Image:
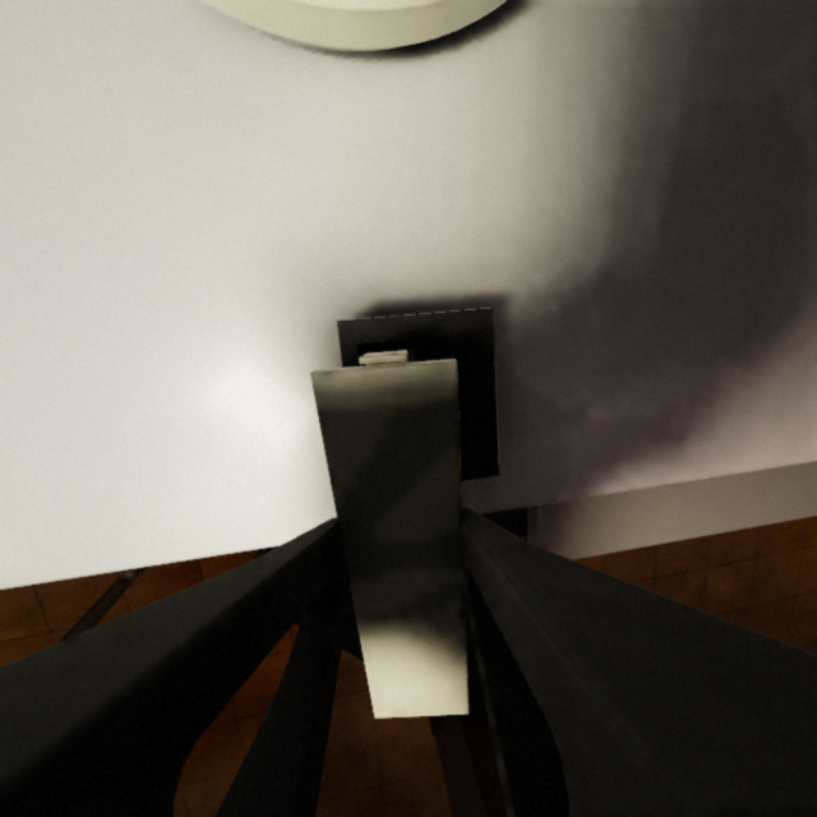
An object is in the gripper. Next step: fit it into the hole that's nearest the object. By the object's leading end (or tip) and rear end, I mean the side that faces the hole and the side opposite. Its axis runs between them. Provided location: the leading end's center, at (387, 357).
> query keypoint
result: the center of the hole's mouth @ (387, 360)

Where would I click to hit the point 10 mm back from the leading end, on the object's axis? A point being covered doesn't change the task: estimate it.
(384, 369)
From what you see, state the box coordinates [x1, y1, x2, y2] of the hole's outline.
[356, 339, 416, 382]
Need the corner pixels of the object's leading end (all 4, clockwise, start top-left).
(365, 351), (407, 348), (408, 363), (367, 366)
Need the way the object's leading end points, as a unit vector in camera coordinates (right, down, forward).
[0.00, -0.37, 0.93]
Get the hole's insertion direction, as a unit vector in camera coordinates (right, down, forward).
[-0.15, -0.20, 0.97]
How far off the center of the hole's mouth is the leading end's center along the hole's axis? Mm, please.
Can't tell exactly from nearly end-on: about 4 to 15 mm. A look from the side would help.
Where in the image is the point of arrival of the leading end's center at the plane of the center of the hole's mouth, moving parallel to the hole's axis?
(382, 354)
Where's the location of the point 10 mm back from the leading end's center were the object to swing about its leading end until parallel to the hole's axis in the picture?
(392, 361)
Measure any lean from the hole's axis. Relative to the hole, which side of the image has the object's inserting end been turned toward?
Right
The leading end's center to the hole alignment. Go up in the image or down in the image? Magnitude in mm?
down, 1.7 mm
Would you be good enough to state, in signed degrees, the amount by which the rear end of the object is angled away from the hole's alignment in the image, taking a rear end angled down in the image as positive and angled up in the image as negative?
+10.3°
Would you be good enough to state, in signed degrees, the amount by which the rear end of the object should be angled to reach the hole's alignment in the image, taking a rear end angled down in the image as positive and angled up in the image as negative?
-10.3°
